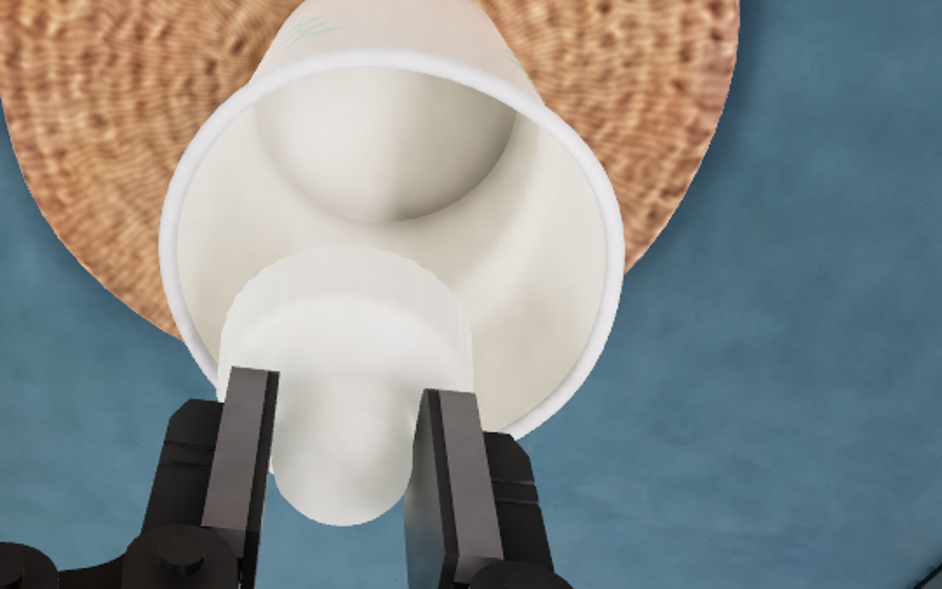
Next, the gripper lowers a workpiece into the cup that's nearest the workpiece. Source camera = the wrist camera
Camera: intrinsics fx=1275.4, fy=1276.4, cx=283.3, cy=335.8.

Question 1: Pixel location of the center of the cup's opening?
[385, 281]
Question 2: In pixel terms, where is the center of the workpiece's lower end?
[346, 348]
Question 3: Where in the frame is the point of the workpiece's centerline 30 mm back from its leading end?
[341, 482]
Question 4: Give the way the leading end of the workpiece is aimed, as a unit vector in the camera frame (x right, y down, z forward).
[0.06, -0.60, 0.80]
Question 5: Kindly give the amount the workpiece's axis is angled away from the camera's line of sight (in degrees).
38°
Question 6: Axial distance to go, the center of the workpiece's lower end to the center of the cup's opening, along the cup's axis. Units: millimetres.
6.3 mm
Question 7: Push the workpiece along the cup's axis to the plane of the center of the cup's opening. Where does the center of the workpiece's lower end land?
[346, 328]
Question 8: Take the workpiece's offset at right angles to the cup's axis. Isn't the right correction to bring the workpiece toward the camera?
Yes
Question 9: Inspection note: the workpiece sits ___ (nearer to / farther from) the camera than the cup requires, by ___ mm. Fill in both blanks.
Farther from, 8.3 mm
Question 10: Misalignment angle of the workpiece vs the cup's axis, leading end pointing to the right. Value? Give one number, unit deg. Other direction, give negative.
1
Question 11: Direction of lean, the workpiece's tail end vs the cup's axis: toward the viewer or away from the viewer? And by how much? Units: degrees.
away, 7°
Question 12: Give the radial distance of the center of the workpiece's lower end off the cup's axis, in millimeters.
10.4 mm
